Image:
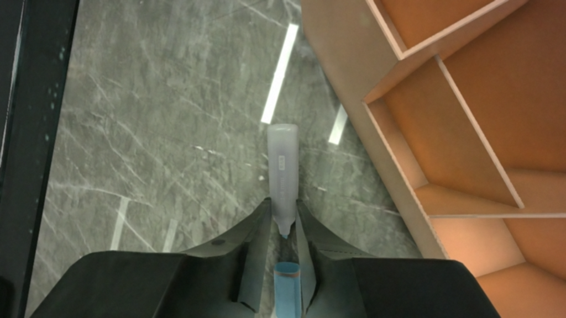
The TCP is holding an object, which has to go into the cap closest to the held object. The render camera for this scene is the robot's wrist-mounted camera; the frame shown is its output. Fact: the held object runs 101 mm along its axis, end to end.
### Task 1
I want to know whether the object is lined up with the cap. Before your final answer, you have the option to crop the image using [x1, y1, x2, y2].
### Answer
[220, 190, 330, 300]
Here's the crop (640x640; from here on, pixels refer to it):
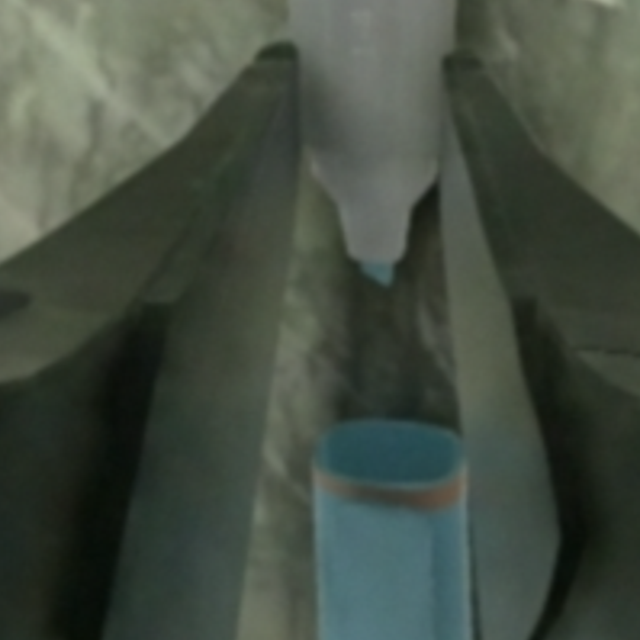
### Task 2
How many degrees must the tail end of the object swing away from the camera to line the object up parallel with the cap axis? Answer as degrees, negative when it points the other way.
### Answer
16
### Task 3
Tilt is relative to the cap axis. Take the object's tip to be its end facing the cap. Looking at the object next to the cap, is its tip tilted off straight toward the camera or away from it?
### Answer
Its tip is tilted off away from the camera.
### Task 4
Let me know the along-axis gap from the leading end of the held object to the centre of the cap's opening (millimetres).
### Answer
26 mm
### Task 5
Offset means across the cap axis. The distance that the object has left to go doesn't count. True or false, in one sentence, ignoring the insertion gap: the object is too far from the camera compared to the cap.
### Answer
True, it is too far from the camera.
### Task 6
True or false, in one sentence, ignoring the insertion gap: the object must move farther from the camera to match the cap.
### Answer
False, it must not move farther from the camera.
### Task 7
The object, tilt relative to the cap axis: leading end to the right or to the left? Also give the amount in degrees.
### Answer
Left, 1 deg
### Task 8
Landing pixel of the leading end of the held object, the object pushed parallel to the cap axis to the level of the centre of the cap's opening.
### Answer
[387, 442]
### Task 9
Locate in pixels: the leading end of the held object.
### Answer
[382, 280]
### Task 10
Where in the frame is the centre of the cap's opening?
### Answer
[389, 452]
